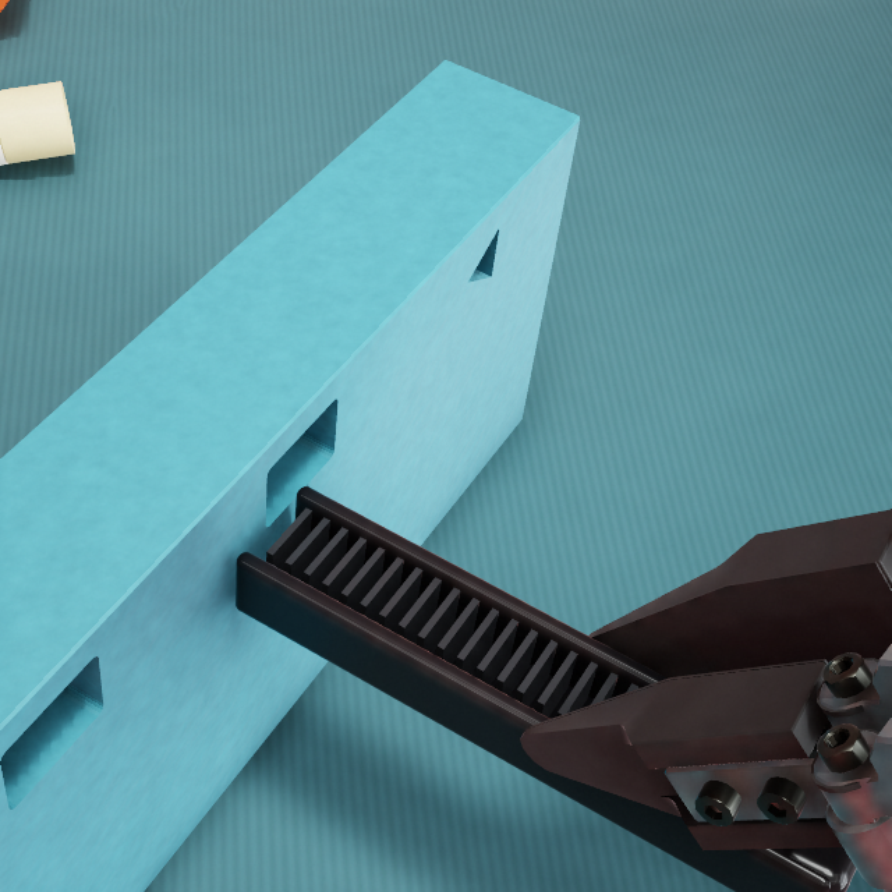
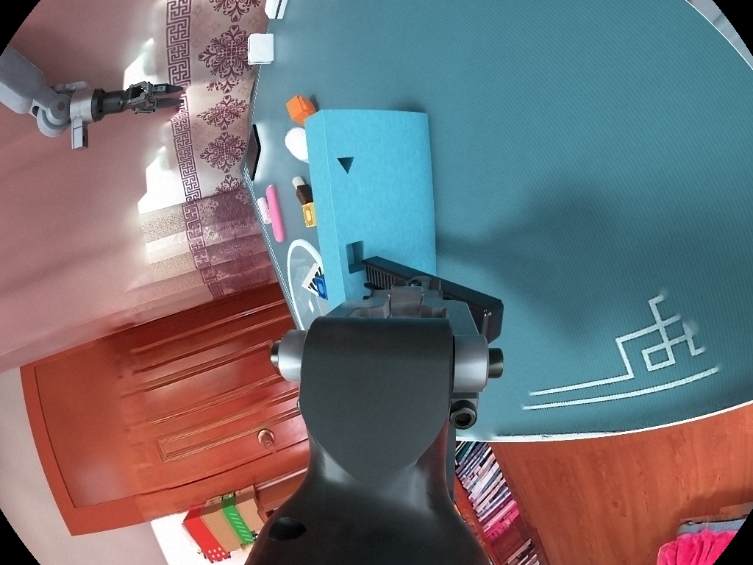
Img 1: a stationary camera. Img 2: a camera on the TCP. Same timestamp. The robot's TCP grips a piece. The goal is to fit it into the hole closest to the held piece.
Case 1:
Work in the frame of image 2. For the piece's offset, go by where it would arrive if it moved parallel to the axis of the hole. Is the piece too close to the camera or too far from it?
Too far

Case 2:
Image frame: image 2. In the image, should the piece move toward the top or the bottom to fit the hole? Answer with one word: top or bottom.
top

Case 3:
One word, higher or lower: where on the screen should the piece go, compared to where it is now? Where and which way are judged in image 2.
higher
